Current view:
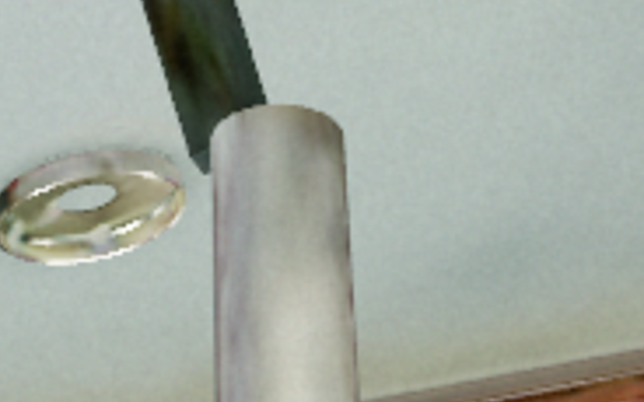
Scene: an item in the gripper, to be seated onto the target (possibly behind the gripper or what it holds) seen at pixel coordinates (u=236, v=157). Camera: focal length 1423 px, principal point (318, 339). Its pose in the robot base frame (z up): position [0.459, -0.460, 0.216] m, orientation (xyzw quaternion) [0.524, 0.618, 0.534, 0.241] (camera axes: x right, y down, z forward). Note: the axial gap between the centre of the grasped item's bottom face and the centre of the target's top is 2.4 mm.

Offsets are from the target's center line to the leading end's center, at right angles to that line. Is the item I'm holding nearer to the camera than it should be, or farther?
It's nearer than it should be.

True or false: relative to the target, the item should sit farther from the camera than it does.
True

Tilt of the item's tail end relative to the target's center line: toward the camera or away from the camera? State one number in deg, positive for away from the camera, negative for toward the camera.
-6

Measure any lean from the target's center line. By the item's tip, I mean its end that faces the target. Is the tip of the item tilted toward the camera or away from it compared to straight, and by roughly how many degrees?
Away from the camera, 6°

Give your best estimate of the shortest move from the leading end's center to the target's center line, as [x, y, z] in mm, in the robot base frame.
[6.9, -1.3, 0.0]

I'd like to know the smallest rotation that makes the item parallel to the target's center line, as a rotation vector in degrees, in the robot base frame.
[-14, 0, 0]

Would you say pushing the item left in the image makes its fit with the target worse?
No

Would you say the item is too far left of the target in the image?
No

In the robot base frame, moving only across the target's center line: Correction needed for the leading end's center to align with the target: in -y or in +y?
-y

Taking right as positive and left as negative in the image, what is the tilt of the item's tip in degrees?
12°

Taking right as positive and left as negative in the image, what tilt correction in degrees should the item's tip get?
-12°
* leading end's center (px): (277, 141)
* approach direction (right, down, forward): [-0.26, -0.91, 0.31]
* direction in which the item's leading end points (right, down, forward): [-0.04, -0.91, 0.41]
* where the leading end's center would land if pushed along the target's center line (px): (271, 119)
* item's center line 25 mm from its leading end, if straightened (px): (350, 390)
